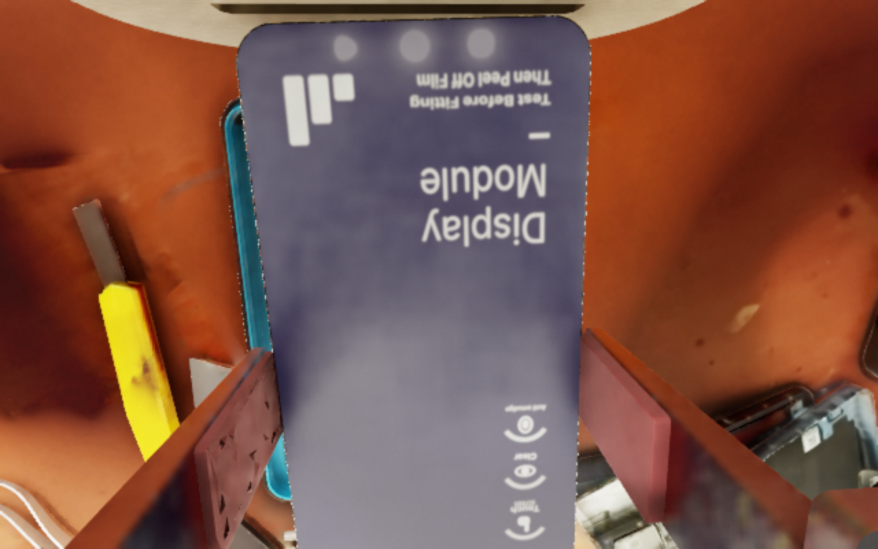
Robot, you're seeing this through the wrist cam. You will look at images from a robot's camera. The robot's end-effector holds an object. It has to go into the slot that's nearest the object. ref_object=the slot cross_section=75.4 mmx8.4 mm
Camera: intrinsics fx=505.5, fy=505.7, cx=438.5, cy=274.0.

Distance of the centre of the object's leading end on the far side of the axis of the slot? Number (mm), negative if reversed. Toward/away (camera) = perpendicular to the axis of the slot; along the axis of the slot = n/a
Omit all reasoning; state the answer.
1.0

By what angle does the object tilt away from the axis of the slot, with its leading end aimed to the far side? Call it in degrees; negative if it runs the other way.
0.5

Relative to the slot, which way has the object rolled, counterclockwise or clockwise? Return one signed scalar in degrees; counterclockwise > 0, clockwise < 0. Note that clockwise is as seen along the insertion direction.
1.9

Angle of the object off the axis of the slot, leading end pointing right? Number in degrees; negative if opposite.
-0.9
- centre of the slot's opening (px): [402, 9]
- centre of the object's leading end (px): [414, 21]
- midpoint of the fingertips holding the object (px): [430, 380]
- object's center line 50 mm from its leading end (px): [424, 253]
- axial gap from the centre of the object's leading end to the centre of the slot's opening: 2.2 mm
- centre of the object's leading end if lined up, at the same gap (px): [403, 20]
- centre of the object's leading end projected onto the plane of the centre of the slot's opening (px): [414, 10]
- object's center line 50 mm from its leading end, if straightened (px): [421, 253]
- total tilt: 1.0°
